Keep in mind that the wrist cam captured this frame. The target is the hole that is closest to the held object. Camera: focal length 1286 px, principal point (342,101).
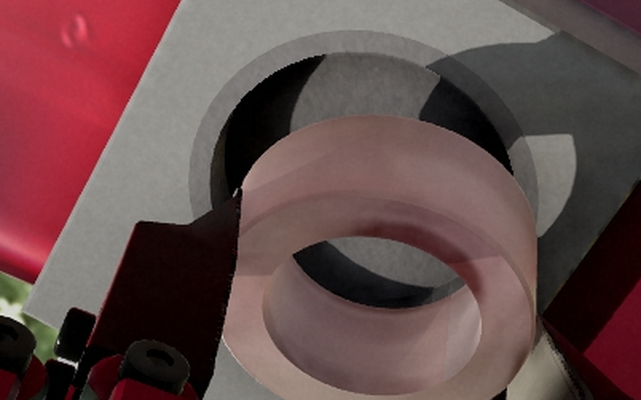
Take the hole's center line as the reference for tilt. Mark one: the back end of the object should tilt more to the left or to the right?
left
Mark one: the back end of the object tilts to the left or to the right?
right
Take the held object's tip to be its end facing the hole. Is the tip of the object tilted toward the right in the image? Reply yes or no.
no
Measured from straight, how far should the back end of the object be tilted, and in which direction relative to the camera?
14°, toward the camera
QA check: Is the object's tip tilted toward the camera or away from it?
The tip is tilted 14° toward the camera.
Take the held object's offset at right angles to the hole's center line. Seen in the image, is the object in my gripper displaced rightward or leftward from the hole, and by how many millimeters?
Rightward, 5 mm
